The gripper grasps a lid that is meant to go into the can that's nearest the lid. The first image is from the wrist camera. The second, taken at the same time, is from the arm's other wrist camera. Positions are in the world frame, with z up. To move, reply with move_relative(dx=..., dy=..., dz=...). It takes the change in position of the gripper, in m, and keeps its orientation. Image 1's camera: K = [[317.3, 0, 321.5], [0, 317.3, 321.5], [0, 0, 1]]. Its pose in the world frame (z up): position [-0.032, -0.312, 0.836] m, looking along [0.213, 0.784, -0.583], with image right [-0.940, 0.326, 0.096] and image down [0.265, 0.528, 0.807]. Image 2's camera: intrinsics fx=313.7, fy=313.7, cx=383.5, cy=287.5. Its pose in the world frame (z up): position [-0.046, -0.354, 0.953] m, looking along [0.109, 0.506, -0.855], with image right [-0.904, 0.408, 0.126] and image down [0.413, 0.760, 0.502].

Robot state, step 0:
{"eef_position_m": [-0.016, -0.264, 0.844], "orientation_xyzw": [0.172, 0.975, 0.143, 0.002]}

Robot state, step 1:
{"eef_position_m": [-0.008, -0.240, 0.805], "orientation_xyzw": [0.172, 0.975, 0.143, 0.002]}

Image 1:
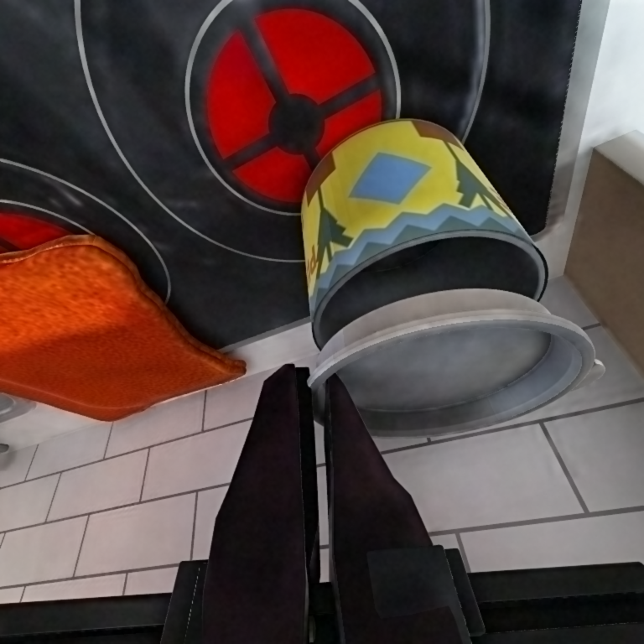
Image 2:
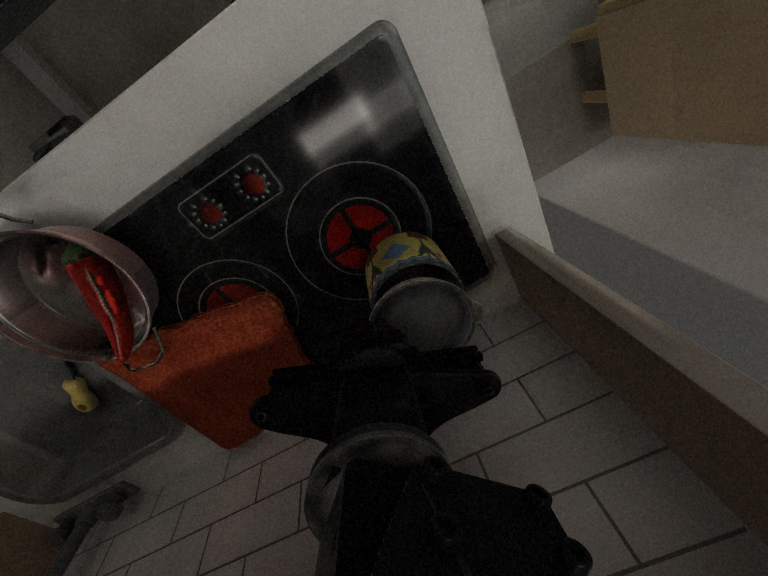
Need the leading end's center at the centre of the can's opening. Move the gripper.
move_relative(dx=-0.003, dy=0.000, dz=-0.013)
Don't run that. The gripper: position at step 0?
[-0.016, -0.264, 0.844]
